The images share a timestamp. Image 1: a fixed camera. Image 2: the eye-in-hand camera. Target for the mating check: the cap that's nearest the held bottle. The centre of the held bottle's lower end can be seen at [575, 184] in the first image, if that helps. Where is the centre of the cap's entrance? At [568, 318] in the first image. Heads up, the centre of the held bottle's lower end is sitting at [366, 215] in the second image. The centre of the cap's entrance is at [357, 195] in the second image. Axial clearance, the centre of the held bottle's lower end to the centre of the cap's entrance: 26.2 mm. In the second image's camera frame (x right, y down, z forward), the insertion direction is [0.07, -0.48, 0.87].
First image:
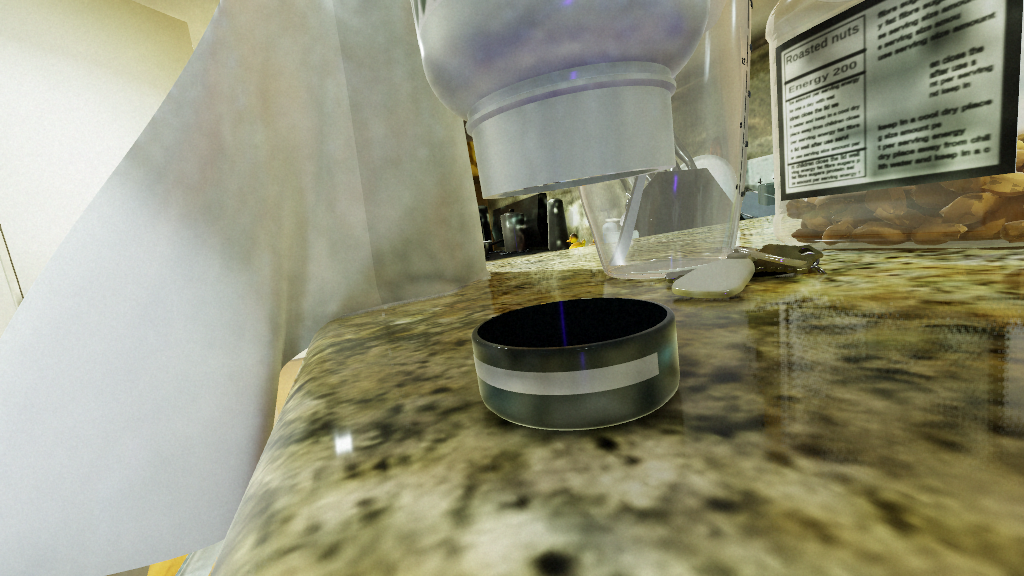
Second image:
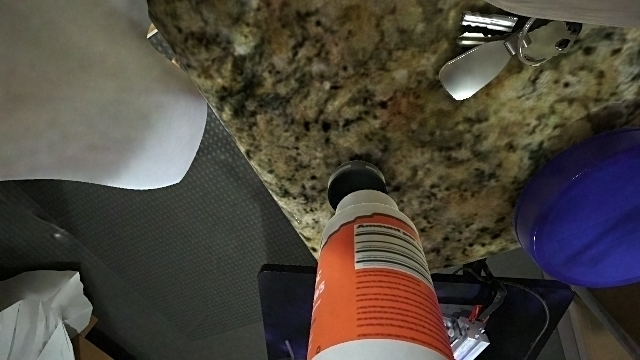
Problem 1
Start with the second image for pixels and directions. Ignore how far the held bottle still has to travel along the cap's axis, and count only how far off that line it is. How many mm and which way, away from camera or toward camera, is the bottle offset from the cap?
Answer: 1.7 mm toward the camera.
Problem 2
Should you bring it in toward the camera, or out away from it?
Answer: Out away from it
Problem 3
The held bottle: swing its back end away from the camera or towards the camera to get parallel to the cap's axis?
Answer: towards
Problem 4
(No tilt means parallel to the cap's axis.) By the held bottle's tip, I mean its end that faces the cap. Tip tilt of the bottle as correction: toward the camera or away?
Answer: As correction, the tip should be tilted 3° away from the camera.
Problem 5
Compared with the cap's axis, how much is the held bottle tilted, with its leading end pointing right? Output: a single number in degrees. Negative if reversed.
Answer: 1
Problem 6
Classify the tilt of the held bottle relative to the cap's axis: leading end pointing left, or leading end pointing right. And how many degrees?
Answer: right, 1°
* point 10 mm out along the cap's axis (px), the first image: [562, 269]
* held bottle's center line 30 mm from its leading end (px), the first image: [554, 16]
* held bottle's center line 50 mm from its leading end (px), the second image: [372, 286]
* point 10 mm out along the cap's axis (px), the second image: [357, 203]
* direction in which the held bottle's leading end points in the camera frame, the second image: [0.08, -0.52, 0.85]
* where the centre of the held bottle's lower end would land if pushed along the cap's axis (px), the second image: [364, 192]
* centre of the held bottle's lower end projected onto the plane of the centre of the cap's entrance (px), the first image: [589, 313]
